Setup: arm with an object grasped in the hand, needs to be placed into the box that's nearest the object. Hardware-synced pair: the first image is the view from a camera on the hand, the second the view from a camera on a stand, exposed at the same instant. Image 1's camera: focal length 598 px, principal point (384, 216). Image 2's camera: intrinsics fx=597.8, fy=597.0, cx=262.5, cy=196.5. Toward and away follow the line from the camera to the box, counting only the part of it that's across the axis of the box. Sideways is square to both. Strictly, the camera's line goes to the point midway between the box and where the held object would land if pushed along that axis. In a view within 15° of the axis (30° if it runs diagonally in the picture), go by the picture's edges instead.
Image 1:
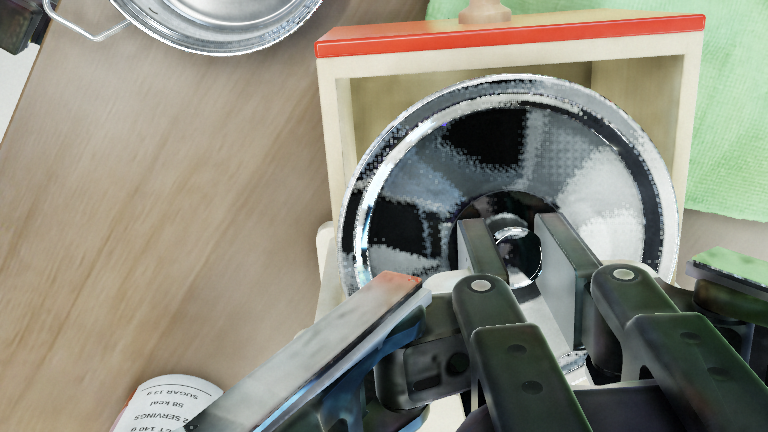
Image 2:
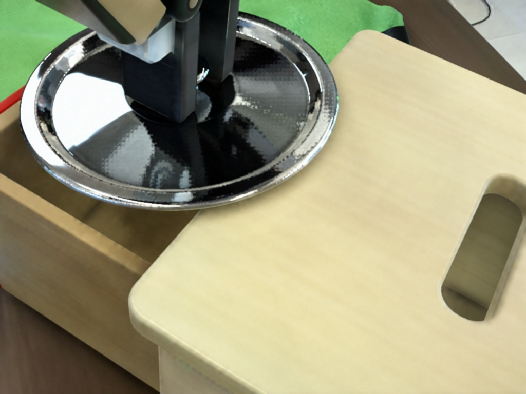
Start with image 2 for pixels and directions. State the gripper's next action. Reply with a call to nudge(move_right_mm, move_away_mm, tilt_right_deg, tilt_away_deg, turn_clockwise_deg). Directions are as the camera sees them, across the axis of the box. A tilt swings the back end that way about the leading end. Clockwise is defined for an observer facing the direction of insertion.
nudge(8.8, -0.1, 6, -3, 0)
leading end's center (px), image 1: (505, 245)
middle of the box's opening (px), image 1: (508, 242)
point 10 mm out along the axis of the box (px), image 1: (514, 255)
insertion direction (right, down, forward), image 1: [-0.01, -0.36, 0.93]
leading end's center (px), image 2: (182, 97)
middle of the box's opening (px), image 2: (207, 139)
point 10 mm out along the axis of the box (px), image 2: (208, 118)
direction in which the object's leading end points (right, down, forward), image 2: [-0.02, 0.67, 0.75]
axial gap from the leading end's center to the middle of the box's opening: 18.6 mm
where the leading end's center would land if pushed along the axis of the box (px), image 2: (181, 137)
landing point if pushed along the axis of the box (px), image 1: (493, 222)
